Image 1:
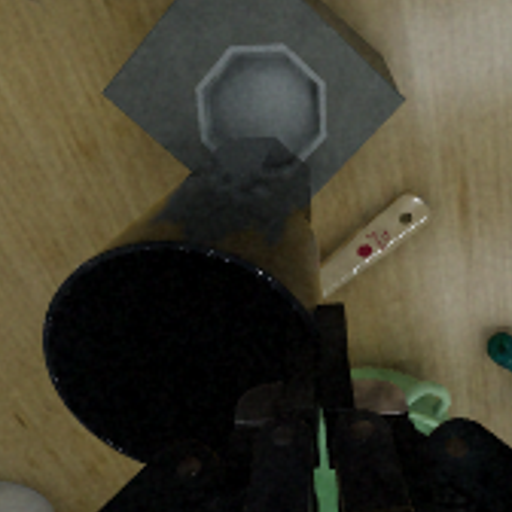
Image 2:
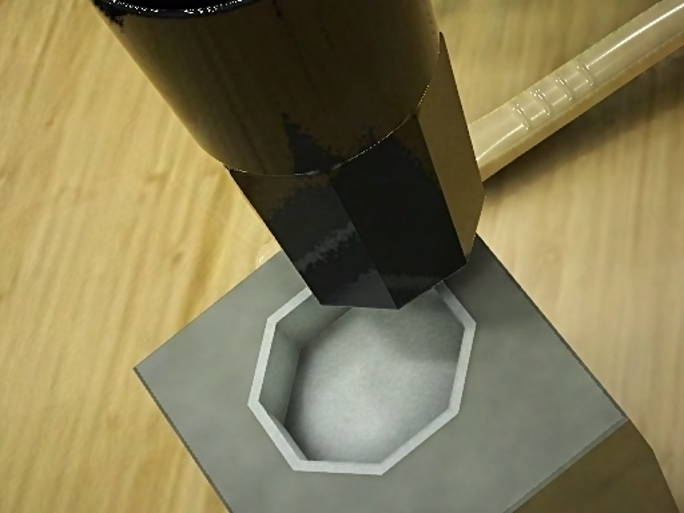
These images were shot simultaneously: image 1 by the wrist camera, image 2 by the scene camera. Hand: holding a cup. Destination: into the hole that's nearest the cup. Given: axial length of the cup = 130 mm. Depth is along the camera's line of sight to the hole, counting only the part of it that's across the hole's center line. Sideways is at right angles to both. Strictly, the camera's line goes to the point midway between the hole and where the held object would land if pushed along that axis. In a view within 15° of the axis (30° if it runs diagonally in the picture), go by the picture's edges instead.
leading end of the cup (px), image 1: (257, 188)
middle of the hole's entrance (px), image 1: (261, 112)
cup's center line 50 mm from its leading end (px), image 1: (236, 236)
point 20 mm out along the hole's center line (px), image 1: (257, 117)
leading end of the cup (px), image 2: (385, 229)
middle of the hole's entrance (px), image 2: (360, 364)
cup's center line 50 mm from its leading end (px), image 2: (328, 107)
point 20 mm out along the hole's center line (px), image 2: (329, 330)
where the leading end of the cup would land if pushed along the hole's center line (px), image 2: (398, 245)
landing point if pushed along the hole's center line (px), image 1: (259, 184)

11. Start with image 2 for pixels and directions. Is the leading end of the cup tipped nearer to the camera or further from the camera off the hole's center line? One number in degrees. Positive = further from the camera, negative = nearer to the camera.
-3

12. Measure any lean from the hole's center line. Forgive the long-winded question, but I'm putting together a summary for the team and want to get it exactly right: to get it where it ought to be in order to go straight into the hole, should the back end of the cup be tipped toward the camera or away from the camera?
Toward

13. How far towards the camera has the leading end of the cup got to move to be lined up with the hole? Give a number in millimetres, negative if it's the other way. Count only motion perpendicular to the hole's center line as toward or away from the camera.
20

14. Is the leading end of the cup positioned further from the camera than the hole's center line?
yes

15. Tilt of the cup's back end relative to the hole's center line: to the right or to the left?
right
